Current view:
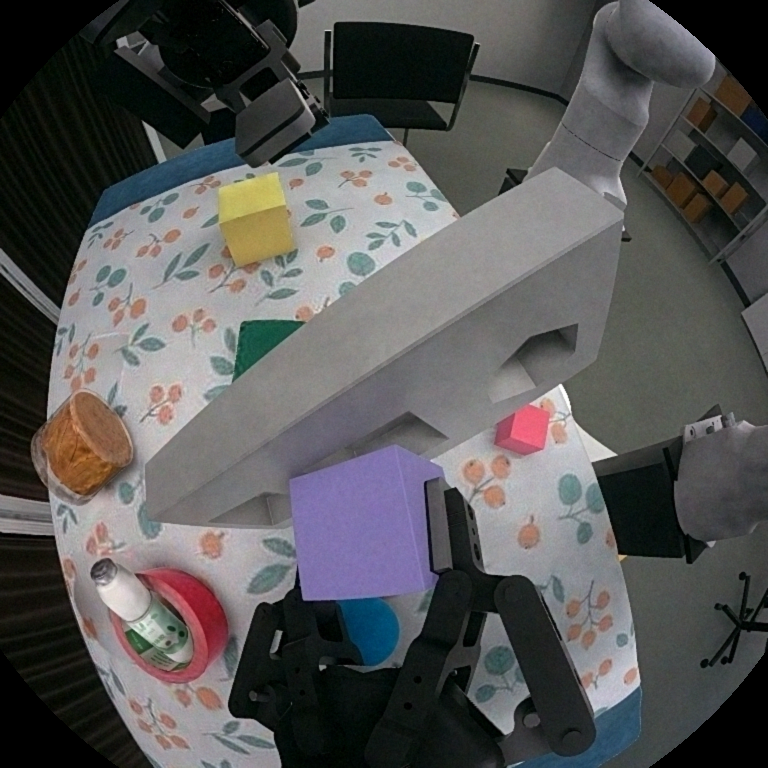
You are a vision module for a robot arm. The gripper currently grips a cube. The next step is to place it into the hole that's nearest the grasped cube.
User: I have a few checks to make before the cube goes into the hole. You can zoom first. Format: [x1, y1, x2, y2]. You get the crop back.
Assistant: [190, 270, 520, 600]
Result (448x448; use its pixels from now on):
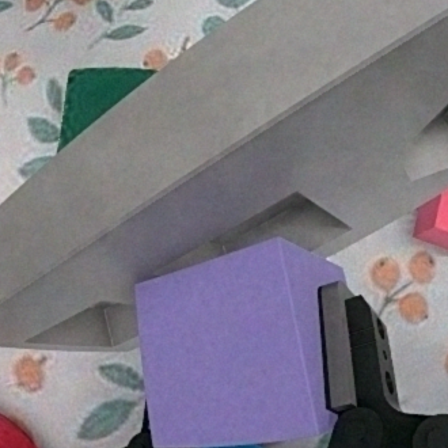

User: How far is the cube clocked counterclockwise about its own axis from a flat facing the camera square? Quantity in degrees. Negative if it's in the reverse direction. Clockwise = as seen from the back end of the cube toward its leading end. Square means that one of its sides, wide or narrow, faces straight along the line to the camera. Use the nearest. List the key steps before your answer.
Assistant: Across its leading end, its midline runs from (184, 295) to (316, 253)
Square to the camera, that would run from (168, 288) to (321, 263)
So it's rolled about 29° counterclockwise
Answer: +29

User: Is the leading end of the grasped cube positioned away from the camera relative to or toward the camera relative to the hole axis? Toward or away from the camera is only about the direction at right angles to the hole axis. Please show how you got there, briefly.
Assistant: Leading end at (245, 277), hole at (260, 251)
Gap along the axis ≈ 5.5 mm
Pushed straight in, it lands at (239, 262)
Its miss has a component of 3.3 px away from the camera
Scale that way ≈ 1.01 px/mm
Offset = 3.3 / 1.01 = 3.3 mm
Answer: Away

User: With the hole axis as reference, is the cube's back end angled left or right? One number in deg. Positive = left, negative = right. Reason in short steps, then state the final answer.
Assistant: Leading end at (245, 277)
50 mm back along its center line: (273, 431)
If it were straight, that would be at (300, 424)
The difference has a component of 28.6 px left
At about 3.4 px/mm, that's 28.6 / 3.4 = 8.4 mm
Its back end leans asin(8.4 / 50) = 10° that way, so its leading end points right
Answer: +10

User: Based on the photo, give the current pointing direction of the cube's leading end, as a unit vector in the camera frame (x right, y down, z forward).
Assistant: [-0.17, -0.84, 0.51]

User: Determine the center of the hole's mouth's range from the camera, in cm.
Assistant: 14.0 cm

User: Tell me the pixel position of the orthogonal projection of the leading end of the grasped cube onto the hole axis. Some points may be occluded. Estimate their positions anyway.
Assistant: (266, 266)
